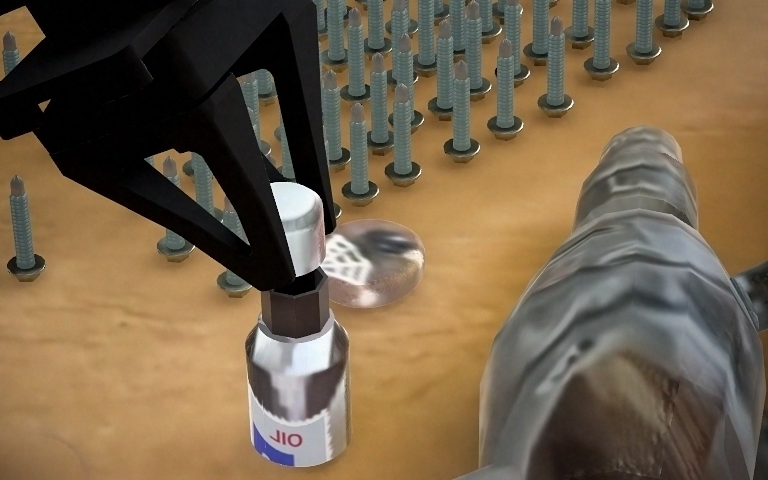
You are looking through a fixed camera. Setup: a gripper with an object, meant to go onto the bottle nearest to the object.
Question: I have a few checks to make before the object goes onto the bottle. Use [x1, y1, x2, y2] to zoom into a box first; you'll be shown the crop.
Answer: [200, 180, 370, 350]
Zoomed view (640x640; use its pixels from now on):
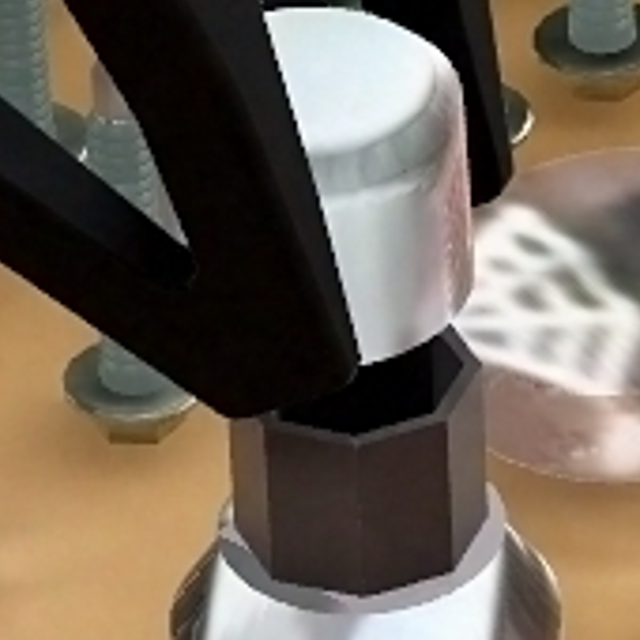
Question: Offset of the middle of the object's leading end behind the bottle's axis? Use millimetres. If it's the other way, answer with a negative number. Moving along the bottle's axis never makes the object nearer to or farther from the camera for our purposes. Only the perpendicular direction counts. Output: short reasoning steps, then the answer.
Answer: Bottom at (316, 278), bottle at (353, 369)
Gap along the axis ≈ 9.8 mm
Pushed straight on, it lands at (321, 372)
Its miss has a component of 1.1 px toward the viewer
Scale that way ≈ 6.95 px/mm
Offset = 1.1 / 6.95 = 0.2 mm
Final answer: -0.2
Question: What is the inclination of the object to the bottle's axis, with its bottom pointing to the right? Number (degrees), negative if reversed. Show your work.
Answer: Bottom at (316, 278)
20 mm back along its center line: (306, 86)
If it were straight, that would be at (306, 85)
The difference has a component of 0.4 px to the right
At about 11.96 px/mm, that's 0.4 / 11.96 = 0.0 mm
Its upper end leans asin(0.0 / 20) = 0° that way
Final answer: 0
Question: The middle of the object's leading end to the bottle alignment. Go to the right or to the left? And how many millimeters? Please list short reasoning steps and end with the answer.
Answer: Bottom at (316, 278), bottle at (353, 369)
Gap along the axis ≈ 9.8 mm
Pushed straight on, it lands at (321, 372)
Its miss has a component of 32.8 px to the left
Scale that way ≈ 11.74 px/mm
Offset = 32.8 / 11.74 = 2.8 mm
Final answer: right, 2.8 mm
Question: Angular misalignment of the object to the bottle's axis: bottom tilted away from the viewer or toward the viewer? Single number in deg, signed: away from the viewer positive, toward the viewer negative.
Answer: 0
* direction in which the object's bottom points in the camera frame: [0.02, 0.81, 0.59]
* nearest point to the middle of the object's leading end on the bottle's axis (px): (349, 276)
